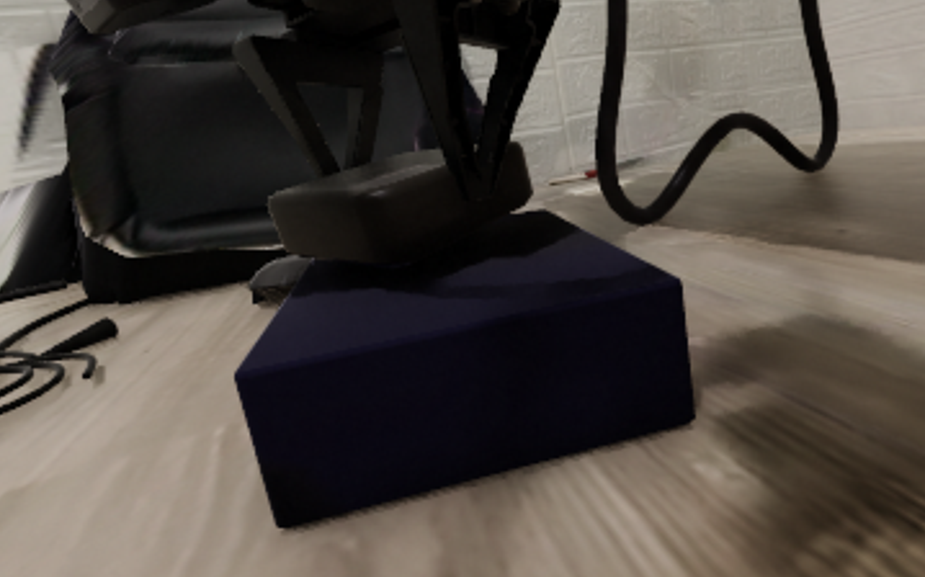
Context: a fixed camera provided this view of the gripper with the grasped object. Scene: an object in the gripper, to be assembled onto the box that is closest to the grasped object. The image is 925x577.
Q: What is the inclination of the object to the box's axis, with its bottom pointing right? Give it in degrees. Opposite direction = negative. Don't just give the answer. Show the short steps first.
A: Bottom at (413, 228)
20 mm back along its center line: (401, 185)
If it were straight, that would be at (404, 184)
The difference has a component of 3.5 px left
At about 2.38 px/mm, that's 3.5 / 2.38 = 1.5 mm
Its top leans asin(1.5 / 20) = 4° that way, so its bottom points right
=> 4
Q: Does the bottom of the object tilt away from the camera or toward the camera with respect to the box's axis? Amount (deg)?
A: away, 4°
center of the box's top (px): (442, 256)
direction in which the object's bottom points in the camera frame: [0.20, 0.94, 0.26]
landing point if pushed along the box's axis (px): (418, 253)
